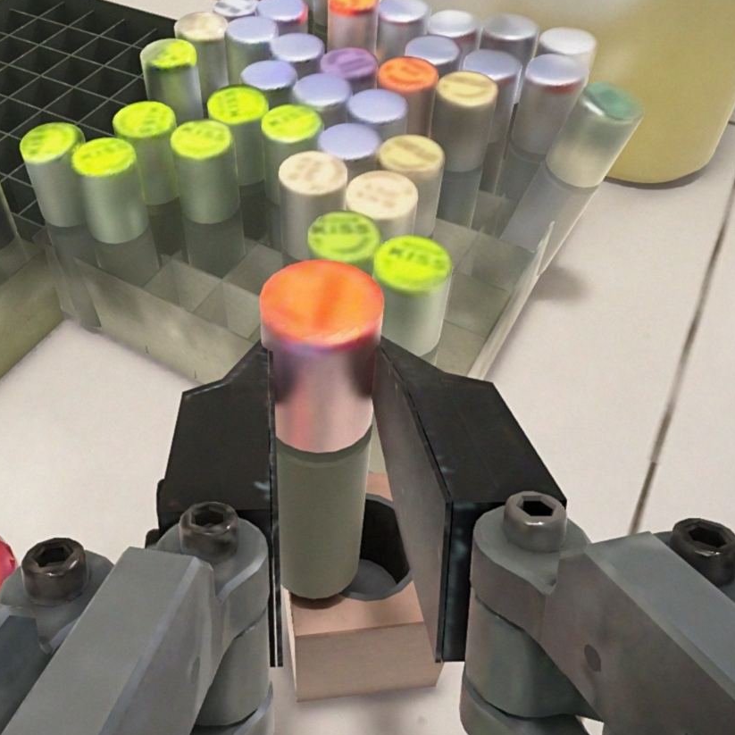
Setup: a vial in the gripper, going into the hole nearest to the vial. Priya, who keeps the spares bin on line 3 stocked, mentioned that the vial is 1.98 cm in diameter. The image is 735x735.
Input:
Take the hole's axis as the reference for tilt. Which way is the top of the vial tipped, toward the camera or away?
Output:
away
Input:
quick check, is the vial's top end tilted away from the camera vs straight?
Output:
yes
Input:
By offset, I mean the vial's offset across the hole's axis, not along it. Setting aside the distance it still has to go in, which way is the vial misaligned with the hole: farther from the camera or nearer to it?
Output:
Nearer
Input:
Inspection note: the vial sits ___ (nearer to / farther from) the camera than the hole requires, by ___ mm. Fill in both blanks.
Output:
Nearer to, 7 mm
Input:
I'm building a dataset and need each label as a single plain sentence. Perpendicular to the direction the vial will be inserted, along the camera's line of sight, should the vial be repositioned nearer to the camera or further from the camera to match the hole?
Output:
It should be repositioned further from the camera.
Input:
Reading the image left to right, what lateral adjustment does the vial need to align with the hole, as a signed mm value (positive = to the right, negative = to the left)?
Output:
+11 mm
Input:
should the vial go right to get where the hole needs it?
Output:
yes
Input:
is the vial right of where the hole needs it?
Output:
no
